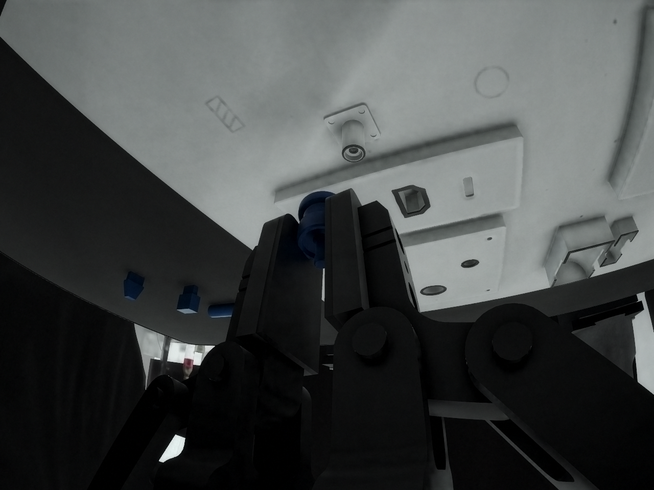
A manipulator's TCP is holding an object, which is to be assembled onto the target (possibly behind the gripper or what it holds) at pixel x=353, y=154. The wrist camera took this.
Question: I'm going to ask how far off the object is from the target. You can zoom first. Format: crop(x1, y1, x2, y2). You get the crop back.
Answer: crop(230, 120, 440, 330)
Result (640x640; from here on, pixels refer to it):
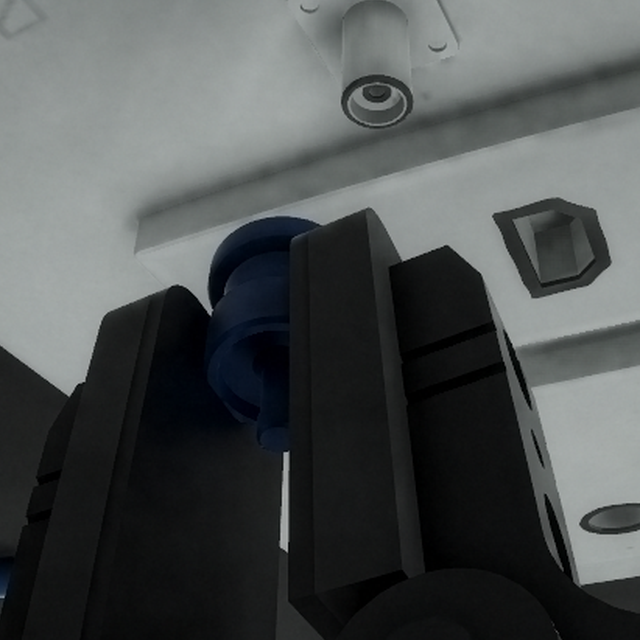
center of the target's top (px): (377, 104)
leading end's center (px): (284, 275)
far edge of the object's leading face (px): (285, 332)
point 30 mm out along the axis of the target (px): (381, 317)
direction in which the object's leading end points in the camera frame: [0.02, -0.68, 0.74]
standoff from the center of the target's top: 25.8 mm
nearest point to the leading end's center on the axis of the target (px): (381, 282)
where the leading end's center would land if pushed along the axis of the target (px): (294, 98)
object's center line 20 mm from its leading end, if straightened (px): (273, 460)
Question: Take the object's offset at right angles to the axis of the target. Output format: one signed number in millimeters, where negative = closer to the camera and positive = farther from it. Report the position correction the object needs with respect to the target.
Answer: 0.8
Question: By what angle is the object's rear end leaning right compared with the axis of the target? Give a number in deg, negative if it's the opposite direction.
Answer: 1
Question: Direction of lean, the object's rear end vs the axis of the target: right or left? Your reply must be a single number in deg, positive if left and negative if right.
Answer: -1
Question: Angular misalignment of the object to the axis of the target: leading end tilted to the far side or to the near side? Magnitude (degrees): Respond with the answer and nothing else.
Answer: far side, 17 deg
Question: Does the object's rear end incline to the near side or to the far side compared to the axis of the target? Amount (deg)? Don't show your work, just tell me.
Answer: near side, 17 deg
